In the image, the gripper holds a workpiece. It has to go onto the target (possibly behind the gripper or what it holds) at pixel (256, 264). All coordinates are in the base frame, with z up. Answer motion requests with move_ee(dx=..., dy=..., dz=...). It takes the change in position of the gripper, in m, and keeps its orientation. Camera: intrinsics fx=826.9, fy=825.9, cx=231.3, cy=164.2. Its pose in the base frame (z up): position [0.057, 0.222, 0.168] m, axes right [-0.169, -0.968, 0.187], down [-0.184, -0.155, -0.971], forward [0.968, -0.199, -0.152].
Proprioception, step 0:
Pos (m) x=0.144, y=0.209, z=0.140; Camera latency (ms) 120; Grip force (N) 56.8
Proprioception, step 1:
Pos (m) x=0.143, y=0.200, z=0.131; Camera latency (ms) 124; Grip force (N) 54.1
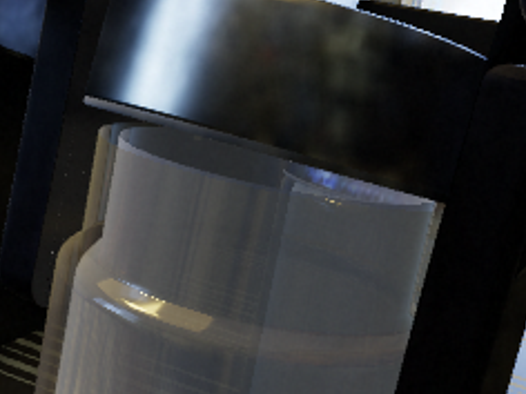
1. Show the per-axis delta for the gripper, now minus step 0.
x=-0.001, y=-0.009, z=-0.009
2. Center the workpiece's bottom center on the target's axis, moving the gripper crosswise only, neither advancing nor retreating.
move_ee(dx=0.000, dy=0.000, dz=0.000)
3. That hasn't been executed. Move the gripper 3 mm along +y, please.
move_ee(dx=0.000, dy=0.003, dz=0.000)
